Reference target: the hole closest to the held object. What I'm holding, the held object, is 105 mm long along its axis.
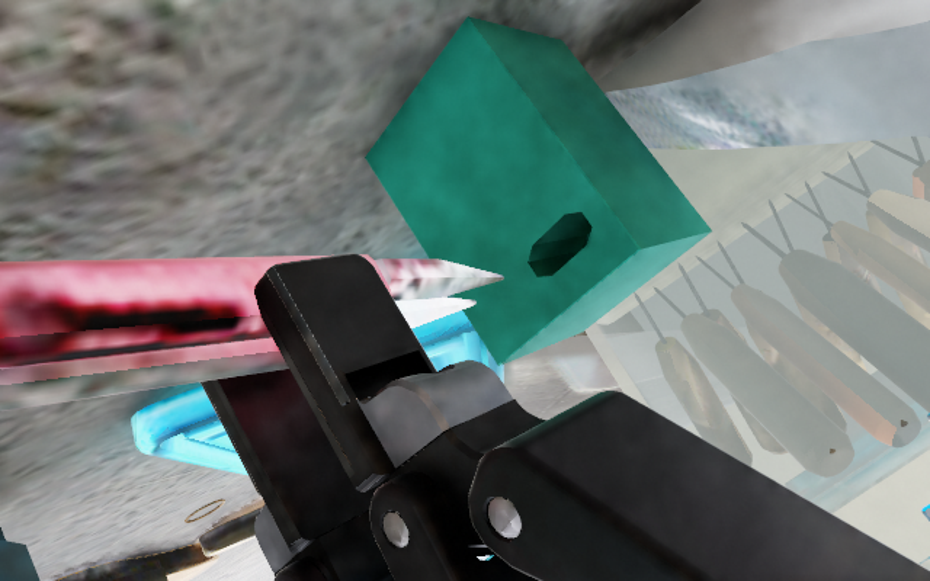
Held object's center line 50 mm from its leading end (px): [316, 303]
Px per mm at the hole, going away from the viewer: 3.2

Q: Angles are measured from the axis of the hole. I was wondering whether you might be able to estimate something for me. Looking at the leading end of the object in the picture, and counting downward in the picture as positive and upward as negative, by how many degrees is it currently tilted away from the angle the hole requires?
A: +6°

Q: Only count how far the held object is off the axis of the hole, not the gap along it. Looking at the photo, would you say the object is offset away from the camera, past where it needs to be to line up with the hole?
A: Yes

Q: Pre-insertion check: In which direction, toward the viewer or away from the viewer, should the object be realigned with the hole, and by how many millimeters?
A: Toward the viewer, 6 mm
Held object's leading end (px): [488, 290]
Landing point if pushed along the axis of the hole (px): [546, 275]
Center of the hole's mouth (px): [558, 245]
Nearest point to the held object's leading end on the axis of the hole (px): [501, 256]
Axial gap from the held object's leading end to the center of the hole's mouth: 26 mm
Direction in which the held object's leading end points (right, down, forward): [0.67, -0.05, 0.74]

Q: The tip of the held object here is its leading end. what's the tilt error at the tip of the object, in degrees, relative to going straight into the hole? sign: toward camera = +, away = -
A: +2°

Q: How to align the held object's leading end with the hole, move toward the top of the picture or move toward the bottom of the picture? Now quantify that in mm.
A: Up, 7 mm
